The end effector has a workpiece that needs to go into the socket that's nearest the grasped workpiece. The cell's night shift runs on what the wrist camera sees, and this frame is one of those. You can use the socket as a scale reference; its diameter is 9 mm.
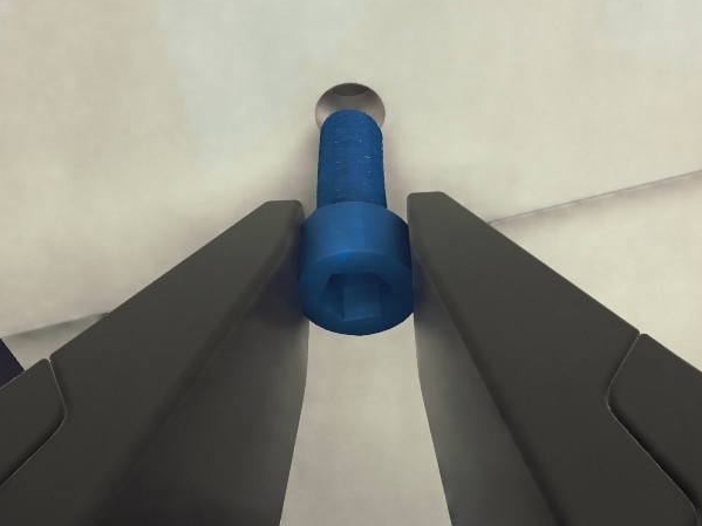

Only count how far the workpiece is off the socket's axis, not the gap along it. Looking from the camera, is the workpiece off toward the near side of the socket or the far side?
Far side
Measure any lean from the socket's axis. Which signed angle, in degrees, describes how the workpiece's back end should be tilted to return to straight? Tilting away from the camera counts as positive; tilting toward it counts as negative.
-5°
